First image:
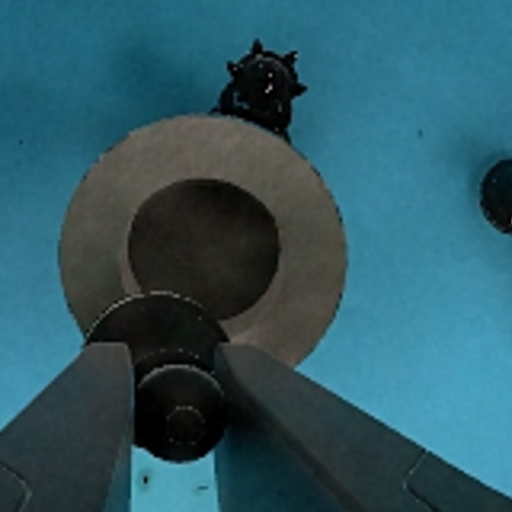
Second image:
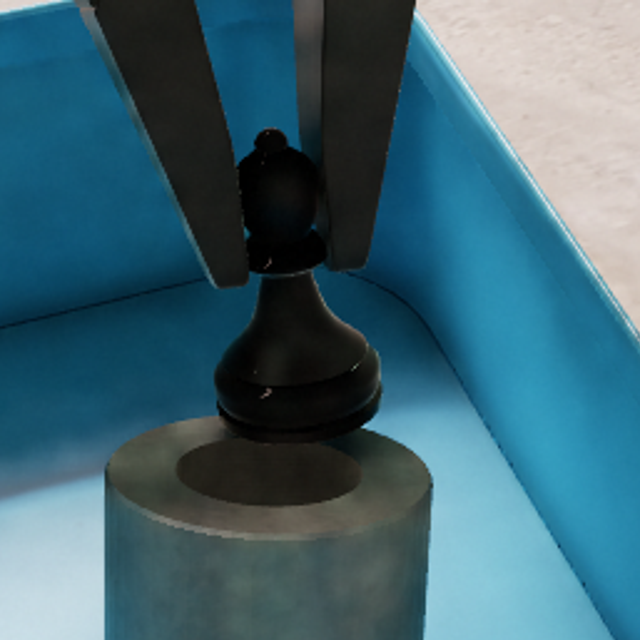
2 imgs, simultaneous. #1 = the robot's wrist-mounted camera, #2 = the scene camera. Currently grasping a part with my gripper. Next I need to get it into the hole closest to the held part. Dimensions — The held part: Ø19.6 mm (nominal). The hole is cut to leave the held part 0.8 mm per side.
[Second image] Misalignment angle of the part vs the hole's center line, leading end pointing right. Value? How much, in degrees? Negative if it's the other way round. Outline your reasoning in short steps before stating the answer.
Leading end at (301, 409)
30 mm back along its center line: (274, 170)
If it were straight, that would be at (310, 161)
The difference has a component of 35.4 px left
At about 8.87 px/mm, that's 35.4 / 8.87 = 4.0 mm
Its tail end leans asin(4.0 / 30) = 8° that way, so its leading end points right
Final answer: +8
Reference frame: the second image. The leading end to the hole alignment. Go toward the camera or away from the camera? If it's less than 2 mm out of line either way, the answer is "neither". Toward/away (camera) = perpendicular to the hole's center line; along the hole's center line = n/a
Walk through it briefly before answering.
Leading end at (301, 409), hole at (269, 470)
Gap along the axis ≈ 2.3 mm
Pushed straight in, it lands at (300, 427)
Its miss has a component of 44.4 px away from the camera
Scale that way ≈ 3.14 px/mm
Offset = 44.4 / 3.14 = 14.1 mm
Final answer: Toward
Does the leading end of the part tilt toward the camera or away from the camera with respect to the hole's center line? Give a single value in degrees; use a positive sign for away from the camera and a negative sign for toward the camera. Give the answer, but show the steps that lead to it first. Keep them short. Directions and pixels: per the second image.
If it were straight, the part would be seen about 70° from end-on
It's seen about 64° from end-on
Its tail end leans 70 - 64 = 6° toward the camera, so its leading end points away from the camera
Final answer: +6
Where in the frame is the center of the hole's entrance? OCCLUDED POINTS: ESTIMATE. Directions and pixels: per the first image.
(202, 261)
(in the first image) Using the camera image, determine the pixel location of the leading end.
(154, 365)
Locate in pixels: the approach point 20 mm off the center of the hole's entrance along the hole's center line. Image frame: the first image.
(200, 288)
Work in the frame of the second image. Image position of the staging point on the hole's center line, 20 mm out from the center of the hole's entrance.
(274, 302)
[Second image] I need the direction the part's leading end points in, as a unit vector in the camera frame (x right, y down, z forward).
[0.10, 0.86, 0.50]
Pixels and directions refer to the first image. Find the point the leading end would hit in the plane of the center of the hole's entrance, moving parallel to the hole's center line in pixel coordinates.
(155, 361)
